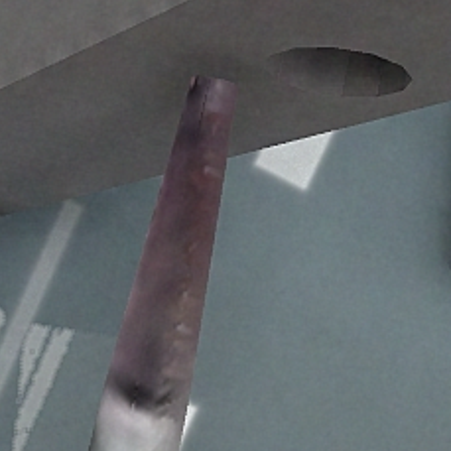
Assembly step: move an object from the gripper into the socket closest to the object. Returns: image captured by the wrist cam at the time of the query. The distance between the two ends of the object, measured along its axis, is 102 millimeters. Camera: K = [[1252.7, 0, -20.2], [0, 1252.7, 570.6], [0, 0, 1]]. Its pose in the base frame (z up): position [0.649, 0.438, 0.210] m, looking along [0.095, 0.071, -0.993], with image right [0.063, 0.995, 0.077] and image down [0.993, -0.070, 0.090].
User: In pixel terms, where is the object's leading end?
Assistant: (215, 81)
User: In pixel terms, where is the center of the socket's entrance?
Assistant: (337, 73)
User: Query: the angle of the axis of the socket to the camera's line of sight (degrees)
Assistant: 71
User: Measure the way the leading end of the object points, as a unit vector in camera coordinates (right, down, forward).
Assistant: [0.19, -0.96, -0.22]
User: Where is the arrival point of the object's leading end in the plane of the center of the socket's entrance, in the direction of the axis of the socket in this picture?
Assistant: (218, 64)
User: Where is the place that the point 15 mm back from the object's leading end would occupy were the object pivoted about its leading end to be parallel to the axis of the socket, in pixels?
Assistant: (179, 268)
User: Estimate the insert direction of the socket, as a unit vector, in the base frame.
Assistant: [-0.97, 0.24, 0.00]
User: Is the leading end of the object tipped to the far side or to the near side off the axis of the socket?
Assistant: near side
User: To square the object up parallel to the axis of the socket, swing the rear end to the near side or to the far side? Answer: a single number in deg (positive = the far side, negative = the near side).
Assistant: -8
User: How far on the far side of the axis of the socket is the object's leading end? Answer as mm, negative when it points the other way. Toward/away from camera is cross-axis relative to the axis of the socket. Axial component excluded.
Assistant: 1
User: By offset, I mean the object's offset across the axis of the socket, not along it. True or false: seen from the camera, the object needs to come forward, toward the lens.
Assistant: True
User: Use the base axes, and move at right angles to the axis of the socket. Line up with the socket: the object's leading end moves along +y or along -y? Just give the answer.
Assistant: +y
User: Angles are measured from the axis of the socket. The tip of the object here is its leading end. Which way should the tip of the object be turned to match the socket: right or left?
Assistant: Left
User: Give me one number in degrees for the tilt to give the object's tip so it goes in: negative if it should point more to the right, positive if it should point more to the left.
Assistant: +2°
